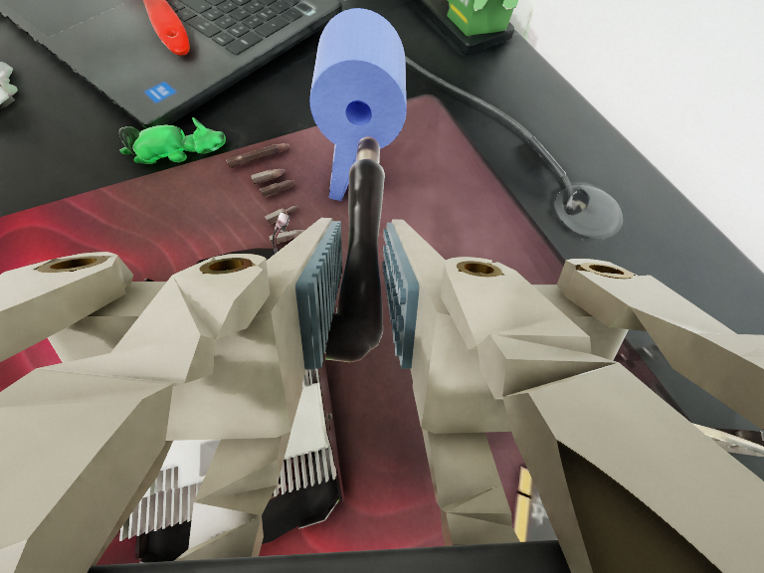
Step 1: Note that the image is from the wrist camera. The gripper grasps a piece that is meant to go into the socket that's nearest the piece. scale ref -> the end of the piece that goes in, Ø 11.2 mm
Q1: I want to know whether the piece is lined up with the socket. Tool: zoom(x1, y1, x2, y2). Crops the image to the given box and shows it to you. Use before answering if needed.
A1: zoom(300, 80, 460, 240)
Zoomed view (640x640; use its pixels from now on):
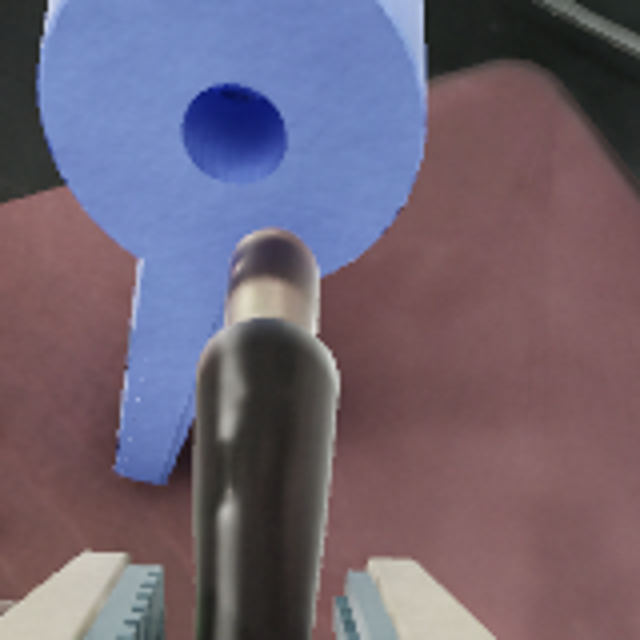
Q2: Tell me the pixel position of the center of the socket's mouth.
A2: [234, 136]
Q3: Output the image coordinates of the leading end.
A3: [274, 263]
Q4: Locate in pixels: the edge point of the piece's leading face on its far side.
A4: [271, 302]
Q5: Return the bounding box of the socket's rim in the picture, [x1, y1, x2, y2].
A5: [181, 83, 287, 185]
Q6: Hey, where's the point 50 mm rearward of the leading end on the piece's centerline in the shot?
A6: [254, 548]
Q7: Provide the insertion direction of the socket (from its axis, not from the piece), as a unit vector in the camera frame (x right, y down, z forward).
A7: [0.02, -0.94, 0.35]
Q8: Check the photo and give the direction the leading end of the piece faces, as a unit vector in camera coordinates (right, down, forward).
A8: [0.01, -0.86, 0.52]
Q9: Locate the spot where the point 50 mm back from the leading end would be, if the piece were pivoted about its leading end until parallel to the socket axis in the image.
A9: [259, 605]
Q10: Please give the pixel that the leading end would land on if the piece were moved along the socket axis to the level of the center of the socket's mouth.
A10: [280, 128]
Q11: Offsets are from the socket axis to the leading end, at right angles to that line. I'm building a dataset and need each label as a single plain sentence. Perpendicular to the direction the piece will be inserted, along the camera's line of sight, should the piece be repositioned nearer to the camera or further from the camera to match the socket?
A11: It should be repositioned further from the camera.
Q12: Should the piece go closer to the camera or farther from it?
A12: Farther
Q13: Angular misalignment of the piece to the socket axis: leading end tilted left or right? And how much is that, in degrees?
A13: right, 1.1°
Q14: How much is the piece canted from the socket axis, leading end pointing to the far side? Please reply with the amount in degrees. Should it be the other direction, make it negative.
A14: 10.4
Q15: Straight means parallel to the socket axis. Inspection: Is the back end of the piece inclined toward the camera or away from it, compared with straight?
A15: The back end is inclined 10.4° toward the camera.
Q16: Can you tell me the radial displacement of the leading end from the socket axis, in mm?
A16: 6.3 mm
